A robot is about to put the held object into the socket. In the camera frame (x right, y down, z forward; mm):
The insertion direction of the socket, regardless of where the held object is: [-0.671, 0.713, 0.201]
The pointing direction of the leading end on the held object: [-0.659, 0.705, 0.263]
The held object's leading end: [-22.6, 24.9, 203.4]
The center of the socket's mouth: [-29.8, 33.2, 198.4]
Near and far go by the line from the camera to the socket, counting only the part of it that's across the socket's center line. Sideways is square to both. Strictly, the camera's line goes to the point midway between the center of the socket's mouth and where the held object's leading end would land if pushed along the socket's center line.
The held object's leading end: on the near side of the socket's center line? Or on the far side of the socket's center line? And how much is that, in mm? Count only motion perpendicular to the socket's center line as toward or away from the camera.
Far side, 7 mm
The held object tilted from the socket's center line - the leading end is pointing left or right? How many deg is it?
0°
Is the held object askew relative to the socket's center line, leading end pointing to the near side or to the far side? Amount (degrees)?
Far side, 4°
